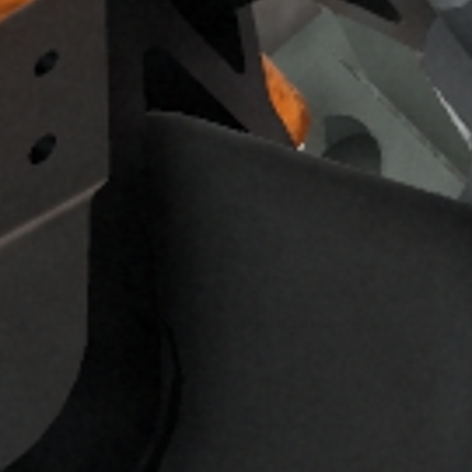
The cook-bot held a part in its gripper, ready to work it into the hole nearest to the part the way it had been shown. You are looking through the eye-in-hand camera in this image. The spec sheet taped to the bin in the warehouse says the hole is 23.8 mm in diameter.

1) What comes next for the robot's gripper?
Swing the part's back end 2° left, pivoting on its leading end. Move the part 0.8 cm right and 0.6 cm down in the image. Then slide it straight in.
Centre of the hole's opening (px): (330, 168)
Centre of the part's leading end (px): (291, 140)
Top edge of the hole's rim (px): (329, 114)
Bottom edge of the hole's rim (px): (332, 225)
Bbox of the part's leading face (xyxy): [256, 102, 327, 179]
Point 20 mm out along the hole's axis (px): (290, 142)
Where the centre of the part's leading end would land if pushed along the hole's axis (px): (298, 144)
